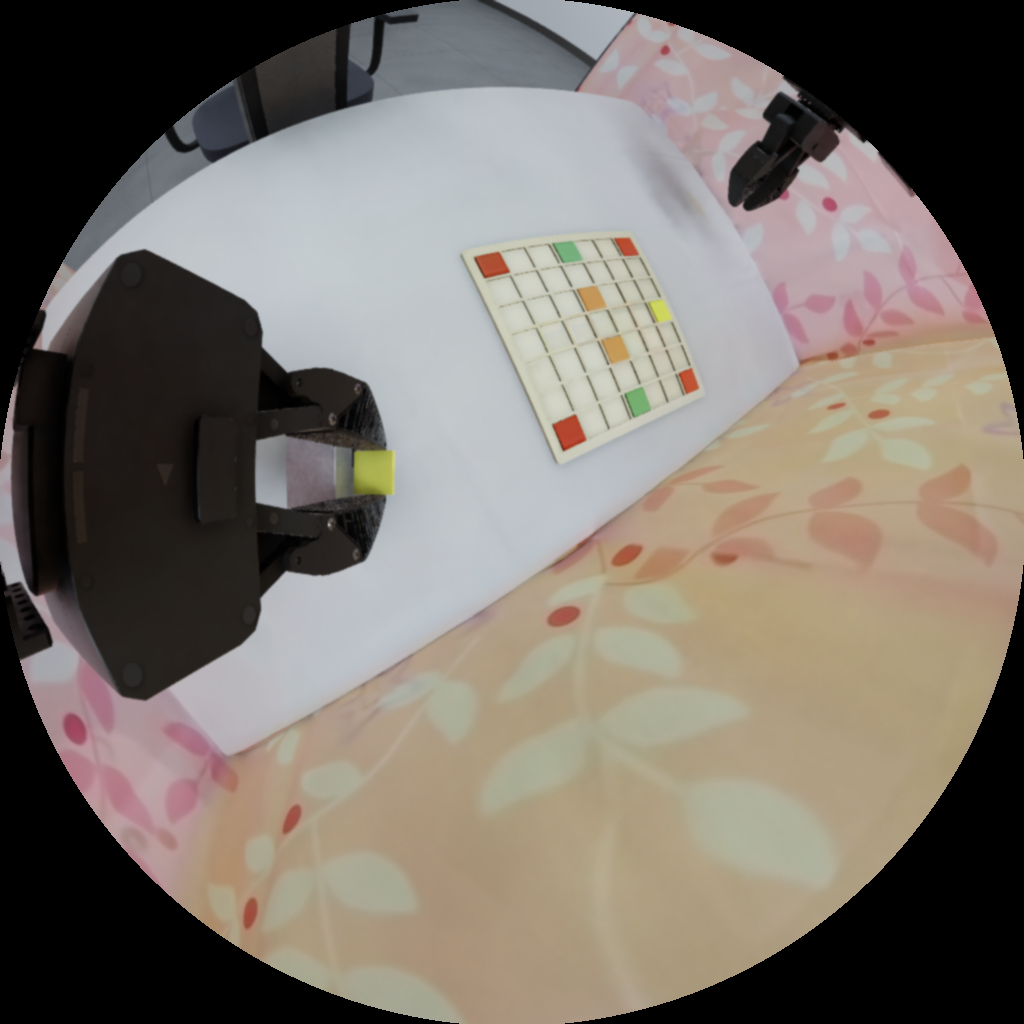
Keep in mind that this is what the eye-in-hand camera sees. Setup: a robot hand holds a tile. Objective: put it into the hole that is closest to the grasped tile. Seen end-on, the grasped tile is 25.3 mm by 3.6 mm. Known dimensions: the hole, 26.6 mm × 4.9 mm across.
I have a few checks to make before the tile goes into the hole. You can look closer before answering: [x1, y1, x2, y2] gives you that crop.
[290, 390, 450, 550]
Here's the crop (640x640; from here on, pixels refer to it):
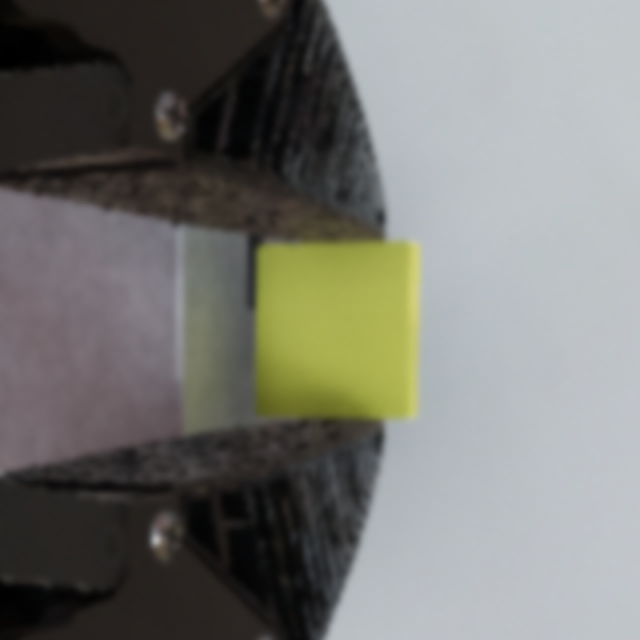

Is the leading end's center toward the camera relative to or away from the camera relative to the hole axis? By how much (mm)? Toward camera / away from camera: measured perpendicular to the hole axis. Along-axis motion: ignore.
Toward, 6.1 mm

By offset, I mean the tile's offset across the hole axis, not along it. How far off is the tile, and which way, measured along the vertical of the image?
16.3 mm toward the bottom

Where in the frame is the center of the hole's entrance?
(255, 223)

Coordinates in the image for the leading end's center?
(261, 331)

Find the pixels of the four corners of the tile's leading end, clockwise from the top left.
(257, 245), (269, 246), (266, 415), (255, 416)

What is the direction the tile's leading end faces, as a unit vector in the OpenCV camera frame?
[-1.00, -0.03, 0.08]

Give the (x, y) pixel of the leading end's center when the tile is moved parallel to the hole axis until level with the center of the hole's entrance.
(238, 331)
